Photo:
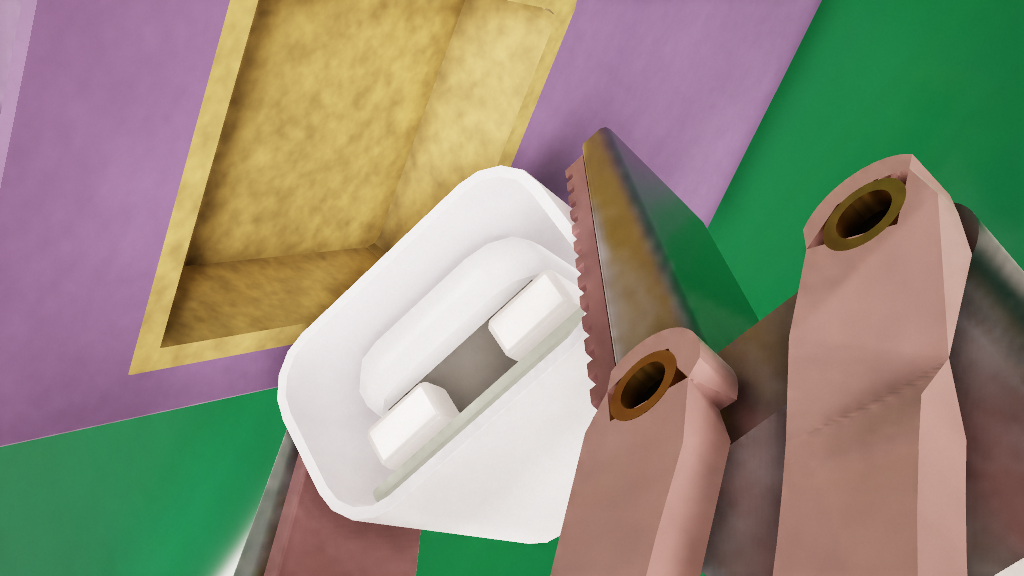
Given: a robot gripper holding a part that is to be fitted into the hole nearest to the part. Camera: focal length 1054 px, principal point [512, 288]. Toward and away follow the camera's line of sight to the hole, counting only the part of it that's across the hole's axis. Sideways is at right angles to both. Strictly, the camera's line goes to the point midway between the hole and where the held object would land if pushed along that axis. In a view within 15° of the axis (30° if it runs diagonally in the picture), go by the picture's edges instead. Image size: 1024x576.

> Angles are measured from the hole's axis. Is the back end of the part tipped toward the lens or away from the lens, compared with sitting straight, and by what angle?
Toward the lens, 3°

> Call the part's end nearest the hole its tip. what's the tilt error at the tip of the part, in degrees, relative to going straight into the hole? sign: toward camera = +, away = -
-3°

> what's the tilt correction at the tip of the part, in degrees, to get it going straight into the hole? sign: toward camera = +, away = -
+3°

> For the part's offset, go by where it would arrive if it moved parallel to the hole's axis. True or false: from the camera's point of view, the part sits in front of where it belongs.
False

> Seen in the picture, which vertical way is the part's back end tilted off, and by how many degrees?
Down, 16°

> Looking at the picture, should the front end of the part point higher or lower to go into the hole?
lower

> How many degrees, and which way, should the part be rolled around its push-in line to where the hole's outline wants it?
22° counterclockwise.

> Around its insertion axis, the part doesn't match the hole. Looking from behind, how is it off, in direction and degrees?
Clockwise by 22°

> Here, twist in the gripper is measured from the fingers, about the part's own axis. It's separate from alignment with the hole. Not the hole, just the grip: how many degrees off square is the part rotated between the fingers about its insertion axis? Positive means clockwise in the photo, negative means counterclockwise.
6°

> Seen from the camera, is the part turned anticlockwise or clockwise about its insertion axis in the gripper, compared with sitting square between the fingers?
Clockwise

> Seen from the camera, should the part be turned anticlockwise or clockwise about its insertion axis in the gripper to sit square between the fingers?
Anticlockwise

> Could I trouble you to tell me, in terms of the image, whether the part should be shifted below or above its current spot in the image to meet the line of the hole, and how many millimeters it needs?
Above, 7 mm
